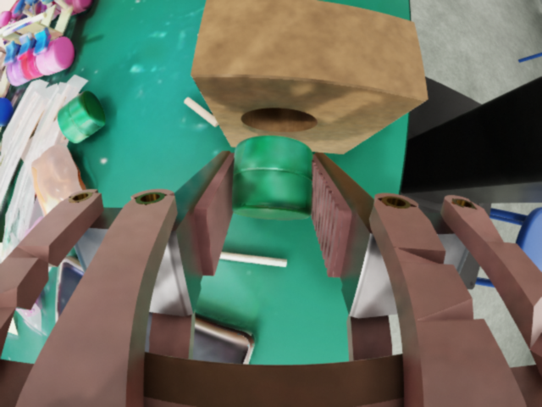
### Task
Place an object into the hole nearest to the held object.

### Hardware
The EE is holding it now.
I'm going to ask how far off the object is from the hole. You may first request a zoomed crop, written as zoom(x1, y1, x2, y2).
zoom(180, 70, 370, 260)
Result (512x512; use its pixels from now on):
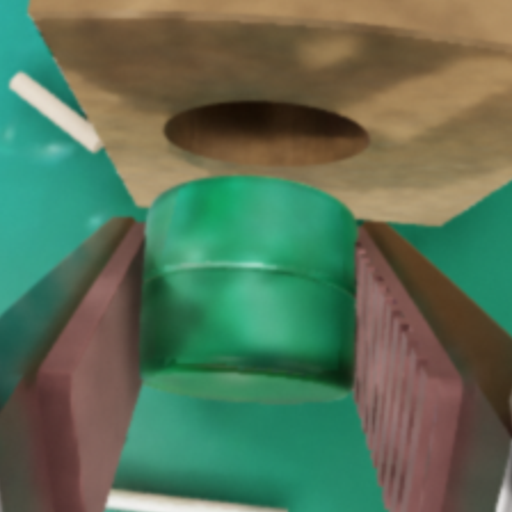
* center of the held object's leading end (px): [252, 216]
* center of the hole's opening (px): [266, 137]
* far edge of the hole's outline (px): [264, 166]
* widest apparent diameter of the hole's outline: 208 px
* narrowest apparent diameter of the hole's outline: 64 px
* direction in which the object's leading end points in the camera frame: [0.07, -0.98, 0.19]
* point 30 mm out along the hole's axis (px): [257, 321]
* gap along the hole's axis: 14.5 mm

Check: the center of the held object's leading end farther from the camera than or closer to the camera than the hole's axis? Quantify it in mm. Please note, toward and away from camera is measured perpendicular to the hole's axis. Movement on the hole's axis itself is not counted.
5.6 mm closer

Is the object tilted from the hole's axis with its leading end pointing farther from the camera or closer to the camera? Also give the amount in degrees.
10 degrees farther

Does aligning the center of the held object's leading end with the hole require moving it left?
no

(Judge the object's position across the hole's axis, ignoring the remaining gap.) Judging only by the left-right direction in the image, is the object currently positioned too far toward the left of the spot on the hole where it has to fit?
Yes
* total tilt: 10 degrees
